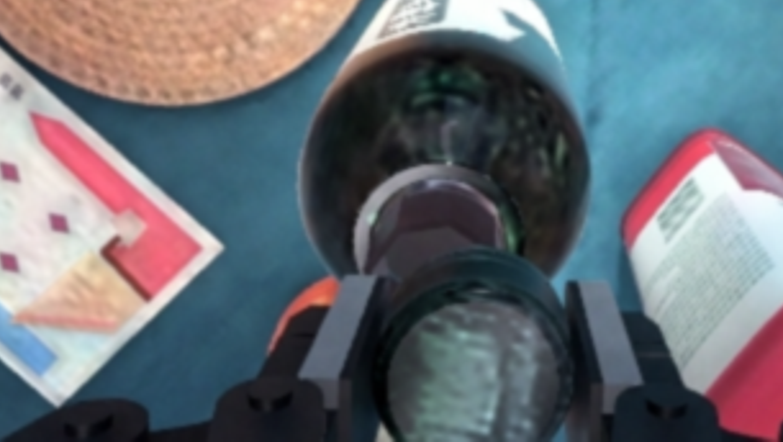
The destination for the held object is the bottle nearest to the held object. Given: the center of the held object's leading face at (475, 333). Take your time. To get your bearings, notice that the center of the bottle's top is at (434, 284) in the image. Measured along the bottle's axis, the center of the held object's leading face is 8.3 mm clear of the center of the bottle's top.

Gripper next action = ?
Swing the held object's rear end 7° farther from the camera, pivoting on its leading end. Move the held object 7.3 mm left and 4.0 mm closer to the camera. Then slide it straight on.

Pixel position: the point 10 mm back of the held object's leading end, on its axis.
(474, 359)

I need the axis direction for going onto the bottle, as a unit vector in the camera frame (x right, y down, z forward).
[-0.05, -0.22, 0.97]

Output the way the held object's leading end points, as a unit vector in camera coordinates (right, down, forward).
[-0.05, -0.10, 0.99]

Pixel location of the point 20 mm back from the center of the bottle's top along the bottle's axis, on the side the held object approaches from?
(426, 345)

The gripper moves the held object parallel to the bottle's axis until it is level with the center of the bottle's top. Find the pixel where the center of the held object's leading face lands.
(476, 308)

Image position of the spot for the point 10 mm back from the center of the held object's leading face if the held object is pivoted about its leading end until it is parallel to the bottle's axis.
(474, 366)

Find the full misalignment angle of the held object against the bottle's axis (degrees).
7
